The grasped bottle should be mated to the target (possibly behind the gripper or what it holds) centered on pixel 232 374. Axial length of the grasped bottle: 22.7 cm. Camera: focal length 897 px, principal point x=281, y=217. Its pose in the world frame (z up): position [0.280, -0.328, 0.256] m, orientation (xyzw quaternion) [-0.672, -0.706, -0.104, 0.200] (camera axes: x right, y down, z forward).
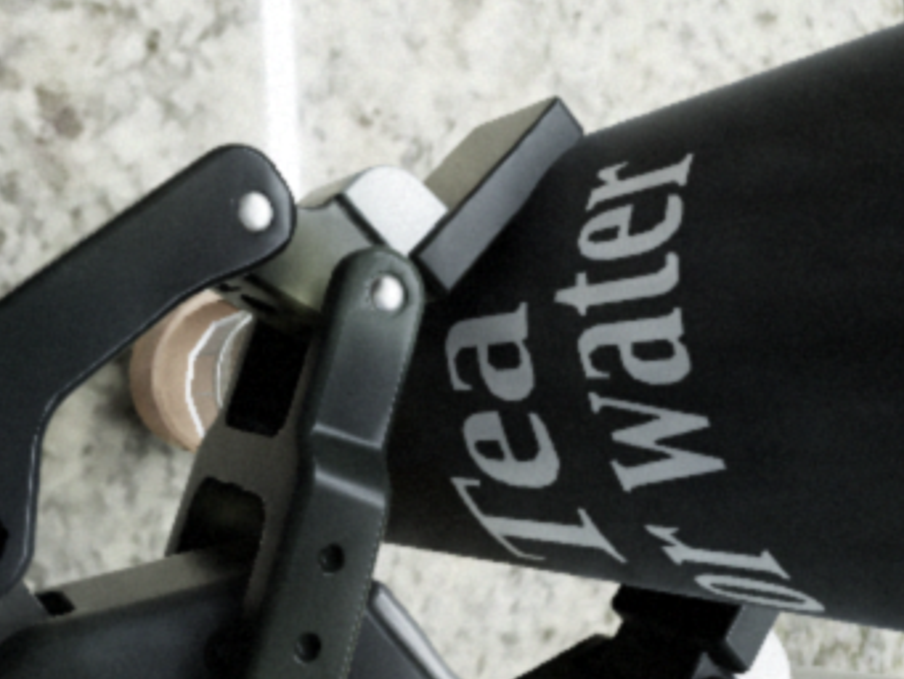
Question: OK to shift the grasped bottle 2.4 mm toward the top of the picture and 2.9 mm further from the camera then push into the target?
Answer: No. That move goes the wrong way. Swing the grasped bottle's tail end 6 degrees toward the bottom of the picture and 5 degrees nearer to the camera, pivoting on its leading end. Move the grasped bottle 2.4 mm toward the top of the picture and 2.9 mm nearer to the camera. Then slide it straight in.
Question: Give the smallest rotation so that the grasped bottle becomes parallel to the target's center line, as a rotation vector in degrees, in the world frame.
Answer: [5, 5, 0]
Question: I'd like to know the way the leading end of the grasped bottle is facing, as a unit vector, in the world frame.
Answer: [0.09, -0.09, -0.99]
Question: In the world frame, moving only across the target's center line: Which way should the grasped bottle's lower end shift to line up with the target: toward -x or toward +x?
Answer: -x
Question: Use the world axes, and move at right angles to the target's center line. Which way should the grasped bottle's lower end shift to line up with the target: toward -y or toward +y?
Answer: -y
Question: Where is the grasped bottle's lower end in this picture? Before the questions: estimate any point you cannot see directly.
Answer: x=254, y=385
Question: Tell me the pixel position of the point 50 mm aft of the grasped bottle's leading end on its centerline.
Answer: x=363, y=375
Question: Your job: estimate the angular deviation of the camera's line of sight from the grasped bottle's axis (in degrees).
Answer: 29 degrees
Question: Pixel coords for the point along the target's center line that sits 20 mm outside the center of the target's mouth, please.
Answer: x=262, y=377
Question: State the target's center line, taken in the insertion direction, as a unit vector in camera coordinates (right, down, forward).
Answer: [-0.42, 0.12, 0.90]
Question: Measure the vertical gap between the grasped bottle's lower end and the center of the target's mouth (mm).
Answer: 9.1 mm
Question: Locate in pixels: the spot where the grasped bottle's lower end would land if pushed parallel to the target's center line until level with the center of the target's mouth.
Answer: x=241, y=384
